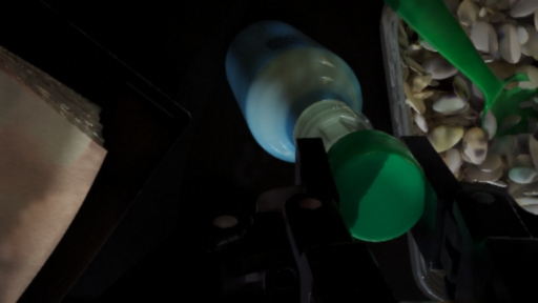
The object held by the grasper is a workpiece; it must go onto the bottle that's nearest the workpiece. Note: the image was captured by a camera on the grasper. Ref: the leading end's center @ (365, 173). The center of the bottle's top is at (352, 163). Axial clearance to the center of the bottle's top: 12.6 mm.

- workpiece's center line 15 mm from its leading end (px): (376, 192)
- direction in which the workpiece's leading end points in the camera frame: [-0.03, -0.29, 0.96]
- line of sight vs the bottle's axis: 26.6 degrees
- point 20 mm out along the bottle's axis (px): (374, 189)
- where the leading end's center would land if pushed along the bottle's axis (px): (352, 157)
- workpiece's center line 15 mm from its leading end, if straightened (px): (383, 194)
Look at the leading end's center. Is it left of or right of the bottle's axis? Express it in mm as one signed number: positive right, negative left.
0
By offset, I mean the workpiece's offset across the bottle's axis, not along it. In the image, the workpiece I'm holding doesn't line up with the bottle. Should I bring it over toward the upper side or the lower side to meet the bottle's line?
lower
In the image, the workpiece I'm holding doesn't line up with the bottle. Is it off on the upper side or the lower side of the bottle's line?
upper
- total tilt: 7.8 degrees
